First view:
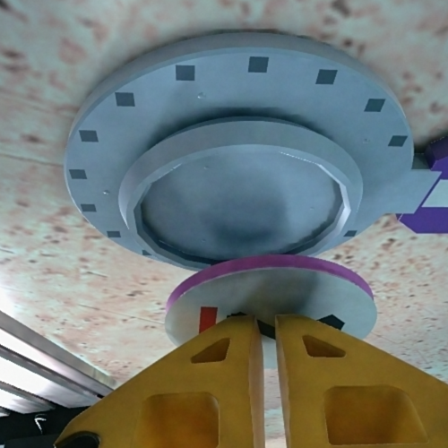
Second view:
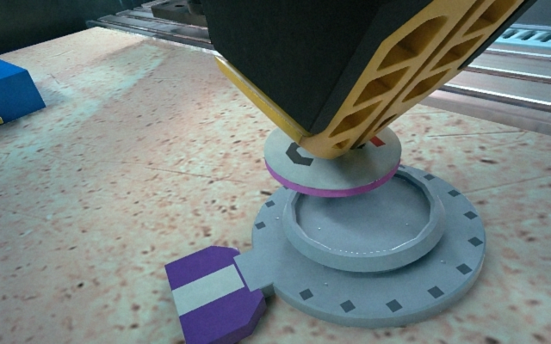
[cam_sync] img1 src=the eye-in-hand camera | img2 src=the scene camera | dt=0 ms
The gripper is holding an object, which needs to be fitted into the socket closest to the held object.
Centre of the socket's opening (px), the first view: (242, 222)
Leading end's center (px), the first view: (268, 312)
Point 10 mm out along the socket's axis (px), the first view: (245, 266)
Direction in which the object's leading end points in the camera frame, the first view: [-0.02, -0.73, 0.68]
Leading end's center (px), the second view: (331, 153)
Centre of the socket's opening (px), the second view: (360, 202)
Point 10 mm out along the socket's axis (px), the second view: (358, 176)
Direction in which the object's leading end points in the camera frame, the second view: [0.08, 0.79, 0.61]
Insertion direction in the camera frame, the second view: [0.15, 0.82, 0.55]
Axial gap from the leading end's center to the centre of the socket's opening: 16.3 mm
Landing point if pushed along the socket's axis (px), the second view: (334, 196)
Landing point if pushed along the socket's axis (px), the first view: (261, 240)
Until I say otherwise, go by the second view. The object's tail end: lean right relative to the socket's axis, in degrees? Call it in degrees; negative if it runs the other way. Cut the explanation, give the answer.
4.7
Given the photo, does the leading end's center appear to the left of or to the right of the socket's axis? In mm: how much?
Left, 7.8 mm
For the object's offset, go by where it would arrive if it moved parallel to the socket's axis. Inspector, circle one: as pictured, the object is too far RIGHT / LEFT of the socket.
Left
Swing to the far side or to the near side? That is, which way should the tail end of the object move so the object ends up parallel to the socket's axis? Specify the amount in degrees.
Far side, 3.8°
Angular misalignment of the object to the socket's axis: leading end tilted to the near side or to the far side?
Far side
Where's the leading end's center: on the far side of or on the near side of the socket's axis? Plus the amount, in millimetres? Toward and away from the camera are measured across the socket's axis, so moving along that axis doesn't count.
Far side, 3.7 mm
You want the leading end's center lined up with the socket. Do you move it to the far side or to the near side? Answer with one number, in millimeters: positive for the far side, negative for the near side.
-3.7
